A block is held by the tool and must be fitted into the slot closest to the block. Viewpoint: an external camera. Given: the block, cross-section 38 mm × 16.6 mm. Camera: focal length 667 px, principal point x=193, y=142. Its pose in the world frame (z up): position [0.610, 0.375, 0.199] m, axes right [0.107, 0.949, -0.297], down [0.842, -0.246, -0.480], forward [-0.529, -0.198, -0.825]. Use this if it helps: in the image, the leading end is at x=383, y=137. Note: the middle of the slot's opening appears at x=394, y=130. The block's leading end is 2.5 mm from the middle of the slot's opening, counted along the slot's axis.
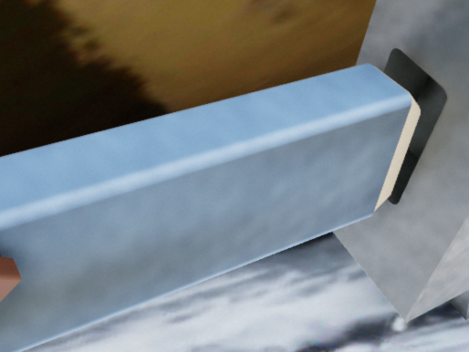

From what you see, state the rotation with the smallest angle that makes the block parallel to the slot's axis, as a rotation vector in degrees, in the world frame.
[4, 2, 0]
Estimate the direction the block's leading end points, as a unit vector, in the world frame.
[-0.34, 0.80, -0.49]
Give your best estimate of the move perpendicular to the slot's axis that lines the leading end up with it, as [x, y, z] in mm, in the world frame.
[0.1, 1.0, 1.9]
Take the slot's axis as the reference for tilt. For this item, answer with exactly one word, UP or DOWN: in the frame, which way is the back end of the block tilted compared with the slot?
UP
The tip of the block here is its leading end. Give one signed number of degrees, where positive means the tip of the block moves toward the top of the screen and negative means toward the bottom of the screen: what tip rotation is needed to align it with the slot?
2.4
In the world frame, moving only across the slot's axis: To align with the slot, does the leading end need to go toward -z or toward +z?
+z
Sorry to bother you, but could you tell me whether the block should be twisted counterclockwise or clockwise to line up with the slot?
Clockwise
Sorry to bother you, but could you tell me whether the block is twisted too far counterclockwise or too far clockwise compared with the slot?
Counterclockwise
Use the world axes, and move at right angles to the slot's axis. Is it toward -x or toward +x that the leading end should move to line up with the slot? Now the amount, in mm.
0 mm
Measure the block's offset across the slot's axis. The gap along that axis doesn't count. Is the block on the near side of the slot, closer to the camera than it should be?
No
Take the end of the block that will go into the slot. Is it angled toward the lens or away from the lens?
Away from the lens
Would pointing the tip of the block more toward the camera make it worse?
No
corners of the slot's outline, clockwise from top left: x=393, y=43, x=450, y=93, x=395, y=208, x=351, y=159
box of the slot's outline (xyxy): [351, 43, 450, 208]
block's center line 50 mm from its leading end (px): x=210, y=194
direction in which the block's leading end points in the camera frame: [0.87, -0.24, 0.43]
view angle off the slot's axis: 51.9°
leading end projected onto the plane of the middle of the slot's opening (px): x=390, y=135
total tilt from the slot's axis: 4.4°
